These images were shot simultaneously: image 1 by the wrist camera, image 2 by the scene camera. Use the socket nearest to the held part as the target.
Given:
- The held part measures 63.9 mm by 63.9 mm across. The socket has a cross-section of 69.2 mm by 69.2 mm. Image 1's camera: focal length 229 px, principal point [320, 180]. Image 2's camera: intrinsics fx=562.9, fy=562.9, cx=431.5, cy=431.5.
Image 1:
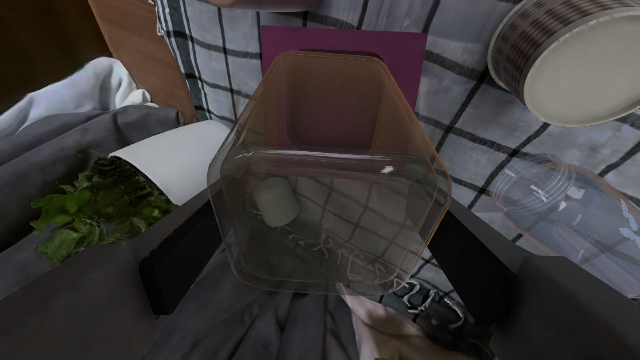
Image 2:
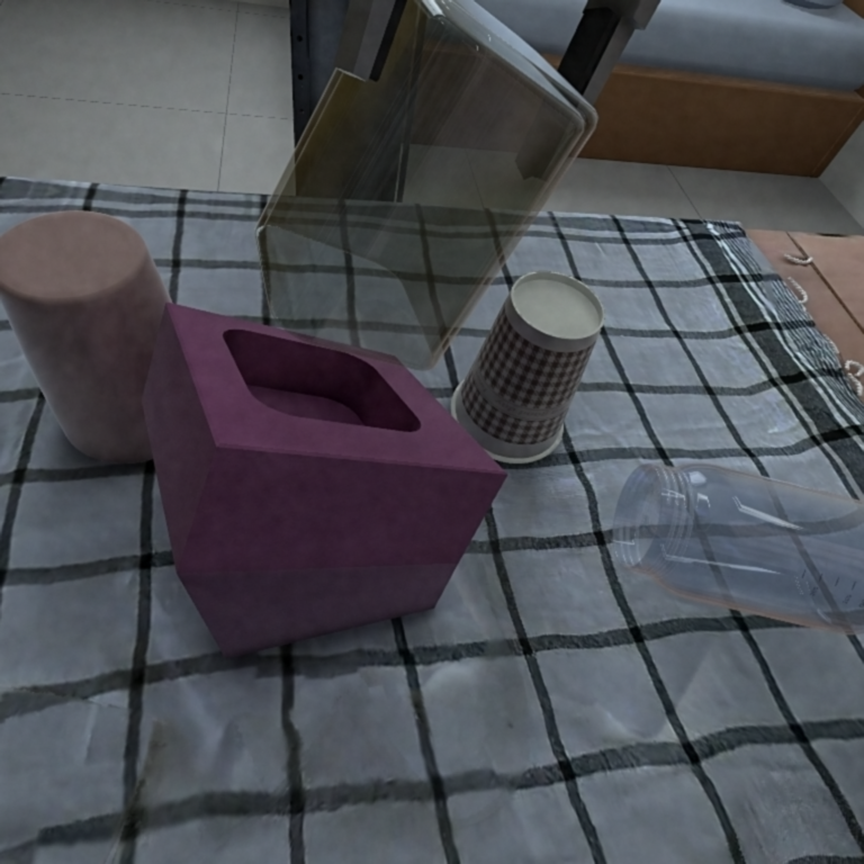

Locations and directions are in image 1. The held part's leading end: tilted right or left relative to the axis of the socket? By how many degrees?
1° right
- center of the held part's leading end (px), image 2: [347, 297]
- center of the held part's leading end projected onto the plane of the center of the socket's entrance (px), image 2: [315, 383]
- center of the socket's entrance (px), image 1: [334, 104]
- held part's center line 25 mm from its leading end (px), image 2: [381, 239]
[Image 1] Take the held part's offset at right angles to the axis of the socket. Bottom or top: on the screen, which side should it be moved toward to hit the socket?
top
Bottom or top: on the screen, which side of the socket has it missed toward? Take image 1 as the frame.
bottom
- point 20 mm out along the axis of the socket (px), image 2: [340, 332]
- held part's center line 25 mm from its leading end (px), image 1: [326, 133]
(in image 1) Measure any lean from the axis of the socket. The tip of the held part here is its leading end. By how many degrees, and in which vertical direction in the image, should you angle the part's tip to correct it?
19° down
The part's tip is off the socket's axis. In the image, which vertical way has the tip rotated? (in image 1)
Up
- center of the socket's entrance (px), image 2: [322, 378]
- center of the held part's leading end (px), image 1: [326, 114]
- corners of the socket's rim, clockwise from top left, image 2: [216, 323], [365, 356], [433, 435], [259, 411]
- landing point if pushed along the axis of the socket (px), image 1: [326, 112]
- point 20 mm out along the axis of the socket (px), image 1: [335, 104]
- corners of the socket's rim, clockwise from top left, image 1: [286, 47], [389, 52], [376, 153], [286, 149]
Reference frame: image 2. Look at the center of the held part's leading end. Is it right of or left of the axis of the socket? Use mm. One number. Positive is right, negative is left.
-2.1
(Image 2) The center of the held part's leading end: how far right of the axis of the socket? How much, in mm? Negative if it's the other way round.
-2.1
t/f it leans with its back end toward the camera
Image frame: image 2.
true
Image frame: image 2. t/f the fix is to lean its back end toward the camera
false
